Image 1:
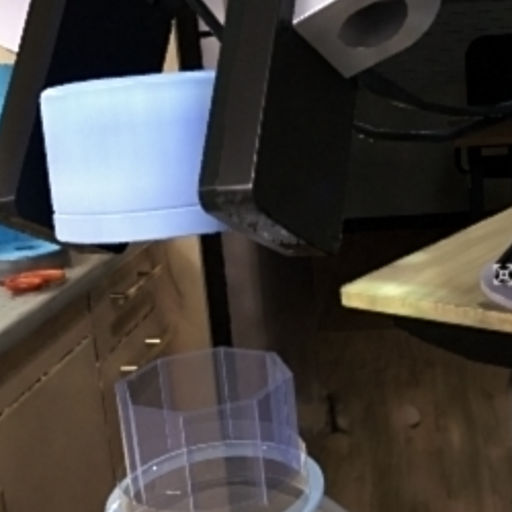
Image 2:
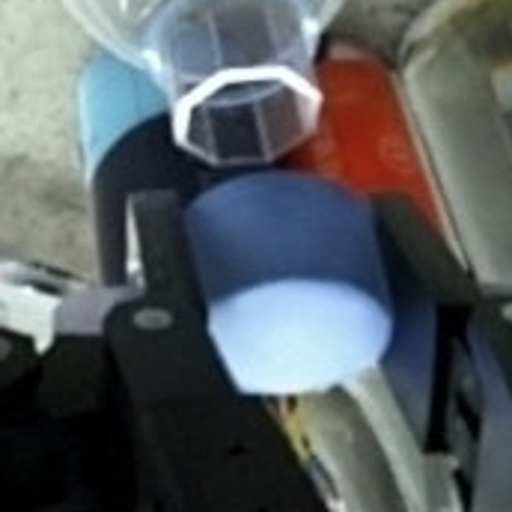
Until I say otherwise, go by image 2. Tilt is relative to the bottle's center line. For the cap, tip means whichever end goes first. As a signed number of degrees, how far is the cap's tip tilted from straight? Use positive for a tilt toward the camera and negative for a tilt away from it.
-4°
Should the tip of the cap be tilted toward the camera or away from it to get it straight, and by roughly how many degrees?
Toward the camera, 4°
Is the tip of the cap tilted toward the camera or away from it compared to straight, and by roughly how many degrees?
Away from the camera, 4°
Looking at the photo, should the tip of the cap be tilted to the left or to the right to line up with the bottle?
To the left.
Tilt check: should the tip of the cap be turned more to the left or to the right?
left
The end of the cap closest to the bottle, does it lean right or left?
It leans right.
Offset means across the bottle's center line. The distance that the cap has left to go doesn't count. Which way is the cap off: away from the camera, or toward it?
away
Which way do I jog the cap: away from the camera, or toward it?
toward
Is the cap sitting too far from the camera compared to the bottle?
Yes
